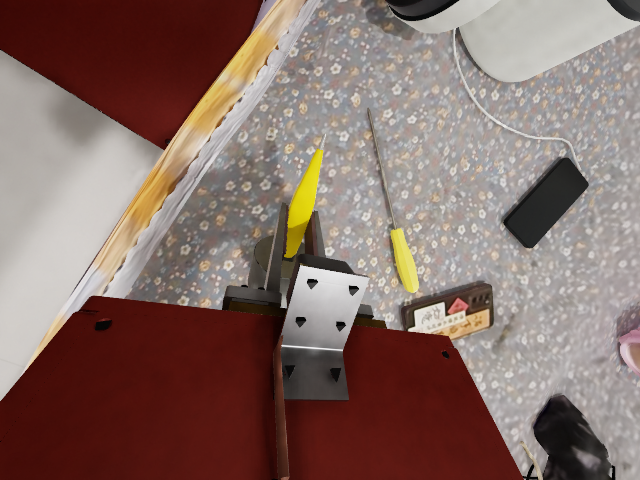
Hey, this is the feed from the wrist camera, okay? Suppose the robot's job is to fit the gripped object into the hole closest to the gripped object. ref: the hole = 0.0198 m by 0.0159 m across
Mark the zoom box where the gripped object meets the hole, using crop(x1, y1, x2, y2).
crop(230, 170, 330, 270)
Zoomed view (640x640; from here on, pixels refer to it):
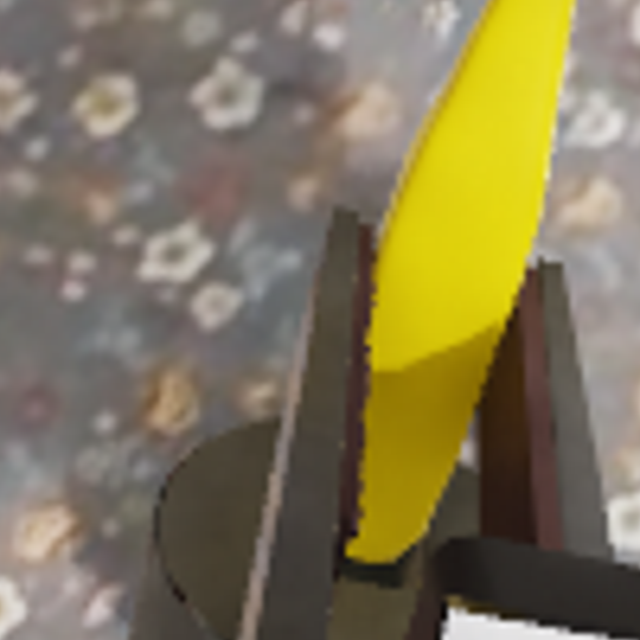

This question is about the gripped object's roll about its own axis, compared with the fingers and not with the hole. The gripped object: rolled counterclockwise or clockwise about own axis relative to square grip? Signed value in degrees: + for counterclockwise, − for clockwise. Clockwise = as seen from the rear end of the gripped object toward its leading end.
-4

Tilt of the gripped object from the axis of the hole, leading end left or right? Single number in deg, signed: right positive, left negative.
0

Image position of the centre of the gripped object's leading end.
(358, 535)

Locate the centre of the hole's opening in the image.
(357, 542)

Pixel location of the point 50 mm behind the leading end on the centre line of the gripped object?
(450, 257)

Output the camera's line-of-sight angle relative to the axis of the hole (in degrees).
48°

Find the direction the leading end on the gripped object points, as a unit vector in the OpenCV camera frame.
[-0.32, 0.75, 0.58]

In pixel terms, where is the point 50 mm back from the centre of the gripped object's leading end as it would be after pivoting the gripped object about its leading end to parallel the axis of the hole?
(452, 259)

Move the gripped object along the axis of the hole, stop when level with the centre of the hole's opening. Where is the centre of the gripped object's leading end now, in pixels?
(356, 541)
